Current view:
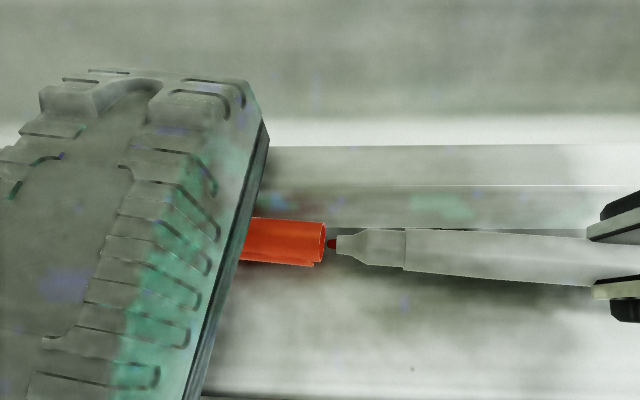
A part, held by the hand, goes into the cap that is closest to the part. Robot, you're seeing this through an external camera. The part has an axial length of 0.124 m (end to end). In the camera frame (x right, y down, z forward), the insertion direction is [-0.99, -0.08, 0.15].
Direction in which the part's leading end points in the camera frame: [-0.99, -0.06, 0.15]

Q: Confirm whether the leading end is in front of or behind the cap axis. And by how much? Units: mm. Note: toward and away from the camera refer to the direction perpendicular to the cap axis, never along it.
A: Unclear from this view: somewhere between 13.0 mm in front and 0.0 mm. A closer look or another angle would help.

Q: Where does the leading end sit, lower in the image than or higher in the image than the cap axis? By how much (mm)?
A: 0.4 mm lower
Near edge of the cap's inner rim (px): [319, 241]
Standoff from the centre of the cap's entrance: 2.2 mm
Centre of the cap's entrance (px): [322, 242]
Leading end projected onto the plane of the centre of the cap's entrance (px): [321, 243]
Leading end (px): [326, 243]

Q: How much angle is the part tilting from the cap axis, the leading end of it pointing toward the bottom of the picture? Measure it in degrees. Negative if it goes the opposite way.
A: 1
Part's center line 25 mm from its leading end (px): [390, 248]
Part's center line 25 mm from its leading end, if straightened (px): [390, 249]
